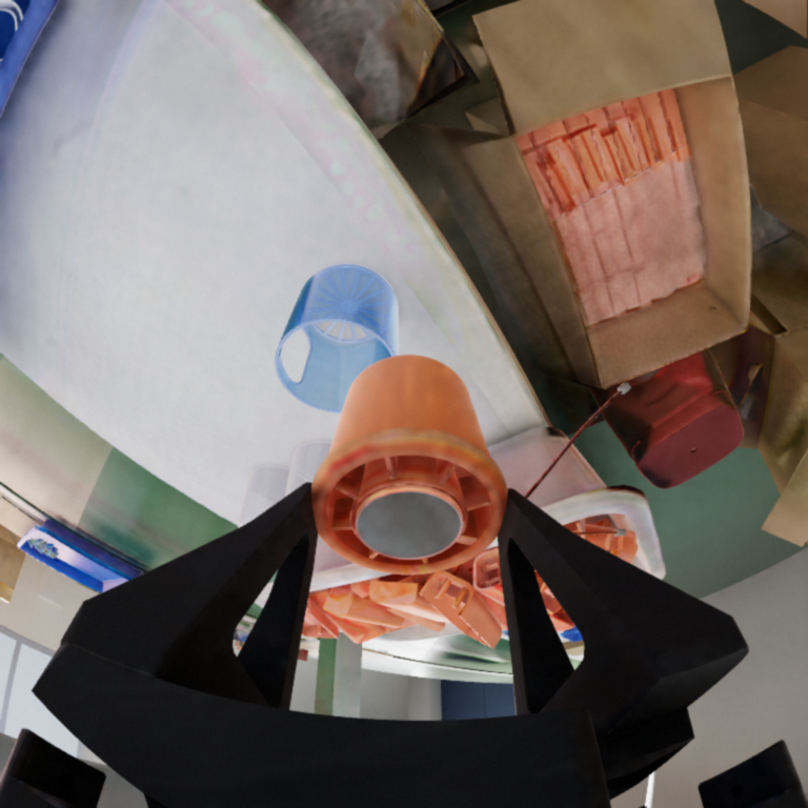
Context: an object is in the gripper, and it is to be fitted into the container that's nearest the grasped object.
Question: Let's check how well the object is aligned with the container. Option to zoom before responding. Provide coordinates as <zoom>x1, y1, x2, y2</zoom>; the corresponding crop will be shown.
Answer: <zoom>190, 230, 640, 680</zoom>
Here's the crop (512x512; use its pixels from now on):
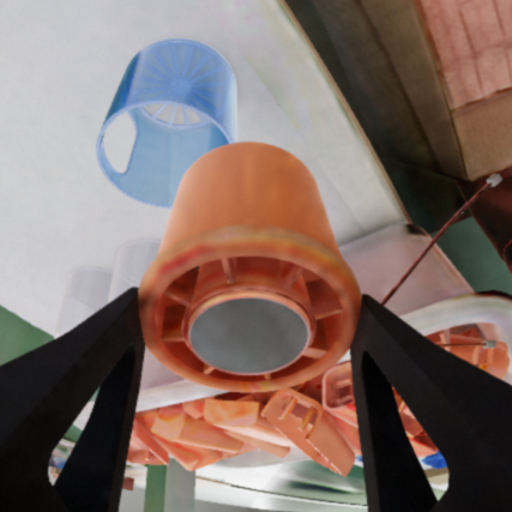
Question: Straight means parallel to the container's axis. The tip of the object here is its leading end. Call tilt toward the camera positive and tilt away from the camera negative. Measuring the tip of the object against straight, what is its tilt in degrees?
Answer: -14°
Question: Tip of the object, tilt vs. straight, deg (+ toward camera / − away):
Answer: -14°
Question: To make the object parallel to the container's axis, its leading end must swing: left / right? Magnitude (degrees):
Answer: left, 2°
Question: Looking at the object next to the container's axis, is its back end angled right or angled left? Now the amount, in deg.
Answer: left, 2°
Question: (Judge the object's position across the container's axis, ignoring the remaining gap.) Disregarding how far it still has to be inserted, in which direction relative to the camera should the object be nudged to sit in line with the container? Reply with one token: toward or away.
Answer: away
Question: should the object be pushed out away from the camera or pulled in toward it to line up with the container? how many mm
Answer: pushed out away from the camera, 6.2 mm
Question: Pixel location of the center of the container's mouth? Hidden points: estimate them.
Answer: (165, 160)
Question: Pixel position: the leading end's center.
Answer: (248, 206)
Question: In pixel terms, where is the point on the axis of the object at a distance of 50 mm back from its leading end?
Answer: (249, 313)
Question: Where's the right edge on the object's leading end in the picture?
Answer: (318, 213)
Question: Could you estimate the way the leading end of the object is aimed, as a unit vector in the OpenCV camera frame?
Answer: [0.00, -0.53, 0.85]
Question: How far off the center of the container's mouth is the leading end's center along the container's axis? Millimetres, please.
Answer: 26.5 mm
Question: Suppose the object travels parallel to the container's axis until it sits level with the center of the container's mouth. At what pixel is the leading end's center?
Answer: (247, 155)
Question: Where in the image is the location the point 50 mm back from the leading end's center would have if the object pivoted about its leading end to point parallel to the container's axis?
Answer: (248, 338)
